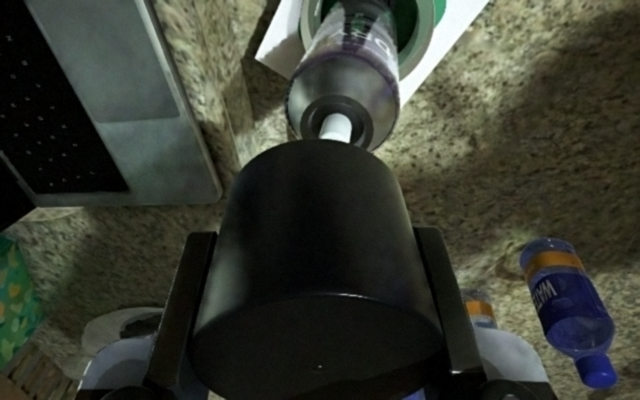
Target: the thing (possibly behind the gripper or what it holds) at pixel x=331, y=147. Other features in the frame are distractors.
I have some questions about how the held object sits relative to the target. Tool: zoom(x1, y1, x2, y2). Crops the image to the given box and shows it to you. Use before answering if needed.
zoom(190, 70, 480, 360)
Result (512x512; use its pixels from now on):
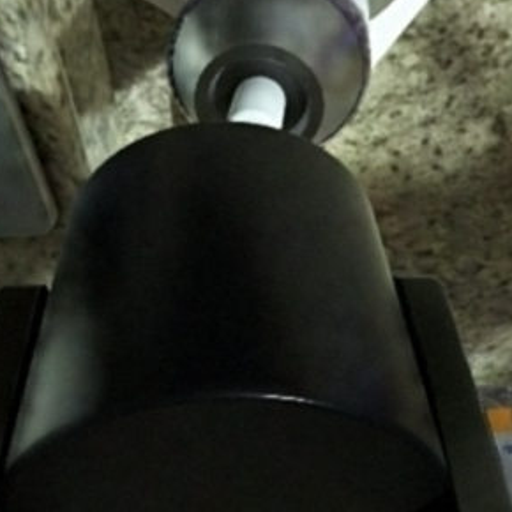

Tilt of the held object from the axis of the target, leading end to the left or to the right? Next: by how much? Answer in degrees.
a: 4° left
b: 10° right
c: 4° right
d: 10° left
d

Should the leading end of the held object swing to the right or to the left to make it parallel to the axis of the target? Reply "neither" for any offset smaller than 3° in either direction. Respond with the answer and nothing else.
Right

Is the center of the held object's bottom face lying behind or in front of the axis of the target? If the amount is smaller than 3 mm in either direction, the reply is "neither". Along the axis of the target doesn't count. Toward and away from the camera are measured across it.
neither

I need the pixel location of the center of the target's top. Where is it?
[250, 137]

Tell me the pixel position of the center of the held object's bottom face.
[221, 251]

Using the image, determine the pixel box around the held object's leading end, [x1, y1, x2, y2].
[67, 120, 375, 348]

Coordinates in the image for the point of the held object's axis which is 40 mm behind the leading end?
[224, 473]

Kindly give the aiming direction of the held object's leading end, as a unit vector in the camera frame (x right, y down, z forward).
[-0.02, -0.65, 0.76]

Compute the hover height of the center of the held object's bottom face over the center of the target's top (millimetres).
37.8 mm

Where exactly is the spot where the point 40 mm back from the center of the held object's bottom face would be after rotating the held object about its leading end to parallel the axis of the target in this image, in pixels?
[169, 464]

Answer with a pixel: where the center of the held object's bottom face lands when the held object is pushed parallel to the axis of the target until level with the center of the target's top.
[250, 137]
